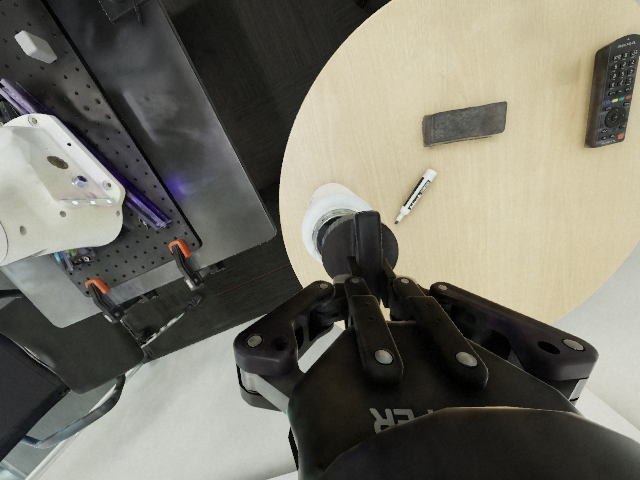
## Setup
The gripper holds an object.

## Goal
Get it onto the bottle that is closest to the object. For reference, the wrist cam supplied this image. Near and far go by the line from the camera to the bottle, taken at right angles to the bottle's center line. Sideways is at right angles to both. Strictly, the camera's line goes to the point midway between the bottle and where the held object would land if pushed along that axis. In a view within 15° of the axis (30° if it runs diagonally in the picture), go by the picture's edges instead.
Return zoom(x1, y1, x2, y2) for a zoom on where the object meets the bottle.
zoom(270, 170, 410, 310)
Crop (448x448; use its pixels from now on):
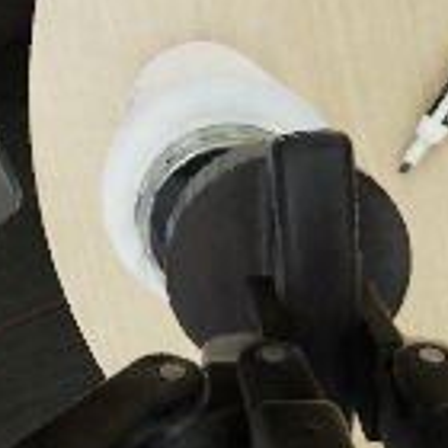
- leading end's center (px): [276, 246]
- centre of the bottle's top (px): [232, 230]
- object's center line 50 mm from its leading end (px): [308, 321]
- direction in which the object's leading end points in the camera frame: [0.01, -0.32, 0.95]

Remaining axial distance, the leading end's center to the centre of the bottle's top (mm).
Can't tell exactly at this size: roughly 6 to 29 mm. A closer look would settle it.
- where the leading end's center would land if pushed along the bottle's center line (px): [270, 232]
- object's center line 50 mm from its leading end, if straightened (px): [309, 319]

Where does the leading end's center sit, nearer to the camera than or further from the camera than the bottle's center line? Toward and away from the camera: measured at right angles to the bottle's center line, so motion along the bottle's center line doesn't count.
further

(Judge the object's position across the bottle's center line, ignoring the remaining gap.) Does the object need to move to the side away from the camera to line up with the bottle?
No
